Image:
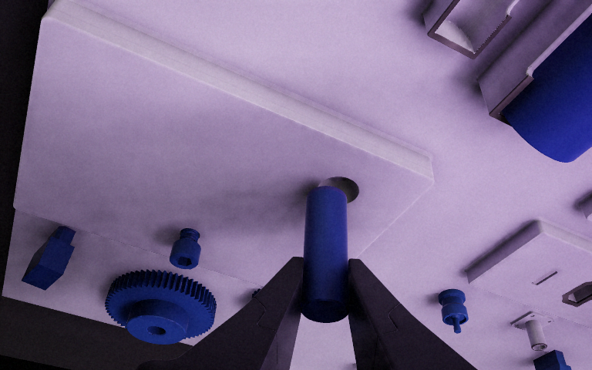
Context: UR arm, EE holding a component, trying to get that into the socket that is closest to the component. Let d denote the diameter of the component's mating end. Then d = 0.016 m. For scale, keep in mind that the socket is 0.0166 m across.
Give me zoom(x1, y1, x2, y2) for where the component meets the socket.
zoom(250, 150, 470, 370)
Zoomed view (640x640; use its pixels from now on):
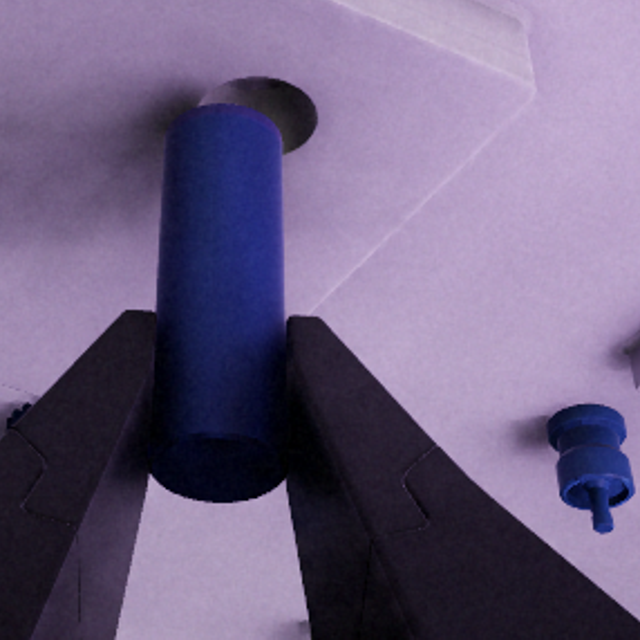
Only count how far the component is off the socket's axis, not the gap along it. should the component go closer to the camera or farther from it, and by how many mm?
farther from the camera, 3.1 mm
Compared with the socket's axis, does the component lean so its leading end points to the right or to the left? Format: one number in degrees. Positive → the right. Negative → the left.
0
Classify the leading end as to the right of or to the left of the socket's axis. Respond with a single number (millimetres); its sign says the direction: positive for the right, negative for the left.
-4.5
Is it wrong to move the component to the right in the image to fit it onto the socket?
No
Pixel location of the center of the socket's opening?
(256, 120)
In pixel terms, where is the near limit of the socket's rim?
(256, 77)
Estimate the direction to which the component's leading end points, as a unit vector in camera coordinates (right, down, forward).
[0.06, -0.74, 0.67]
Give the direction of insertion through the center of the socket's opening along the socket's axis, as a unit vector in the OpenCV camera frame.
[0.05, -0.73, 0.69]
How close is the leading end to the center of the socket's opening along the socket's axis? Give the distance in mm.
6.6 mm
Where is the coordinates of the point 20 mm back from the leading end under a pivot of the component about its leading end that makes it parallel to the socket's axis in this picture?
(221, 258)
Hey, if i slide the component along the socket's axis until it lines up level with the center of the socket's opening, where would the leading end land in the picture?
(223, 104)
